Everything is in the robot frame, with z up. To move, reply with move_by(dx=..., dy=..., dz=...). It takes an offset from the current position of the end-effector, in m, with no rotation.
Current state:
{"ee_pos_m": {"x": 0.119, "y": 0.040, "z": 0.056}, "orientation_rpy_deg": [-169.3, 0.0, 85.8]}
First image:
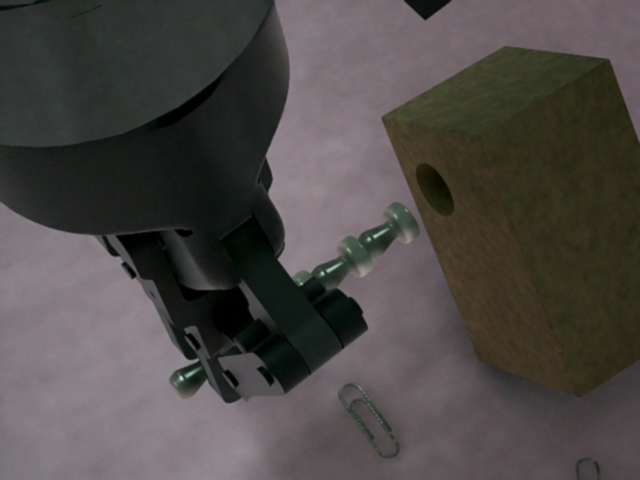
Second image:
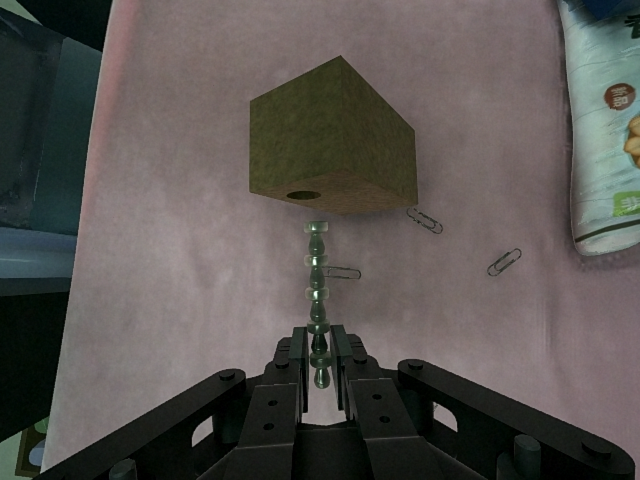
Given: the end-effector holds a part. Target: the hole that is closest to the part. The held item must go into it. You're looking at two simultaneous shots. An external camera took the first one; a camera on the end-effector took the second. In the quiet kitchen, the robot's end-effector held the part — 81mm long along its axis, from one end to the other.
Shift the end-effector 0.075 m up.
move_by(dx=0.000, dy=0.000, dz=0.075)
